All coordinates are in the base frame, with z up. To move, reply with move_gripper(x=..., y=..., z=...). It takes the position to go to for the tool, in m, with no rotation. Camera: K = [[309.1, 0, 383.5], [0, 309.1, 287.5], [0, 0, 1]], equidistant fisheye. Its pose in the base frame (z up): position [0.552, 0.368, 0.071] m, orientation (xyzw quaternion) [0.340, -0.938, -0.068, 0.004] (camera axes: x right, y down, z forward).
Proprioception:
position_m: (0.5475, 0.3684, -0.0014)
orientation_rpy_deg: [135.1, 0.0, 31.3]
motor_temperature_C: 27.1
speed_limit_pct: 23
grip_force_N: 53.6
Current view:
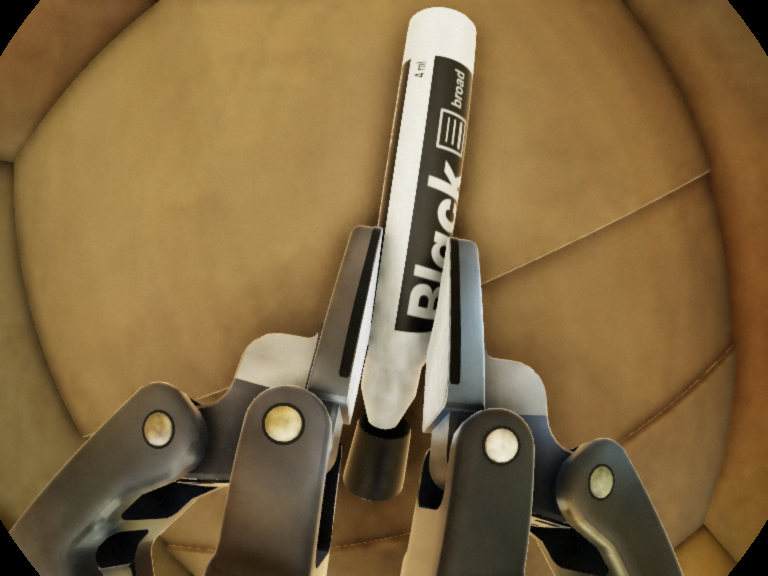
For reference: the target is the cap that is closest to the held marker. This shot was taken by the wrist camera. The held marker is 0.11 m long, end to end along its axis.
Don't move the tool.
move_gripper(x=0.5475, y=0.3684, z=-0.0014)
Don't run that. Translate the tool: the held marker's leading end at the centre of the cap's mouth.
move_gripper(x=0.5452, y=0.3705, z=-0.0039)
